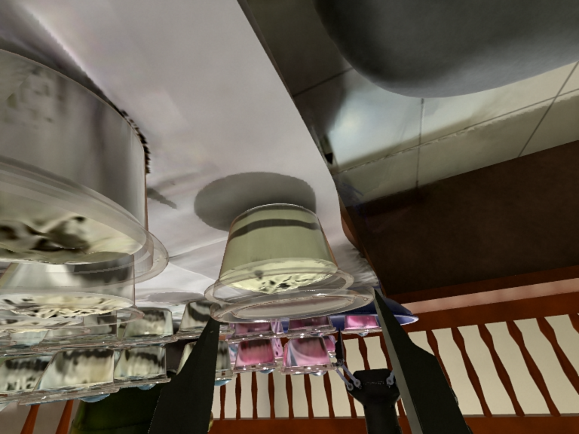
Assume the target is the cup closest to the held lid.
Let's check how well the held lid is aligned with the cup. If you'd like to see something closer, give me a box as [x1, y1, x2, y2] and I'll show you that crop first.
[110, 120, 400, 410]
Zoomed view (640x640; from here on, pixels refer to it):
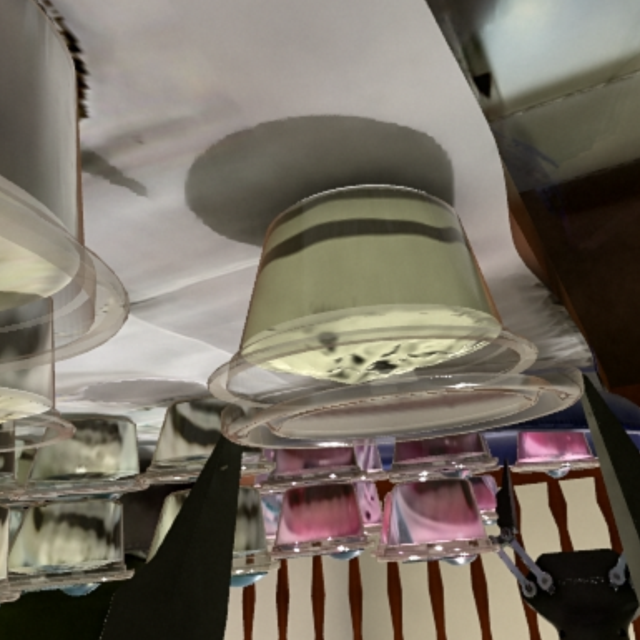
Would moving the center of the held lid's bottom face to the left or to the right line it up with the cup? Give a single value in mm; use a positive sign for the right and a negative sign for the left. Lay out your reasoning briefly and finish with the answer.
Leading end at (403, 403), cup at (376, 380)
Gap along the axis ≈ 6.9 mm
Pushed straight on, it lands at (400, 373)
Its miss has a component of 24.4 px to the right
Scale that way ≈ 4.12 px/mm
Offset = 24.4 / 4.12 = 5.9 mm
=> -5.9
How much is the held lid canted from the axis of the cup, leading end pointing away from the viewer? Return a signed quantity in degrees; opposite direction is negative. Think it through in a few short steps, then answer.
If it were straight, the held lid would be seen about 82° from end-on
It's seen about 81° from end-on
Its tail end leans 82 - 81 = 1° toward the viewer, so its leading end points away from the viewer
=> 1
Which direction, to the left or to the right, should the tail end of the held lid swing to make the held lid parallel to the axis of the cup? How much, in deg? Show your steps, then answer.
Leading end at (403, 403)
10 mm back along its center line: (408, 450)
If it were straight, that would be at (408, 450)
The difference has a component of 0.1 px to the right
At about 4.48 px/mm, that's 0.1 / 4.48 = 0.0 mm
Its tail end leans asin(0.0 / 10) = 0° that way
=> 0°
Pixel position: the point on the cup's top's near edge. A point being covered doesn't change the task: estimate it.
(368, 337)
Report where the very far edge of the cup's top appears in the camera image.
(381, 405)
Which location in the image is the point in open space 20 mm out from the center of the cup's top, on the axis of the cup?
(384, 470)
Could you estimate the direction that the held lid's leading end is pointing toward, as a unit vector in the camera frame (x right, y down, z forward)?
[-0.10, -0.87, 0.48]
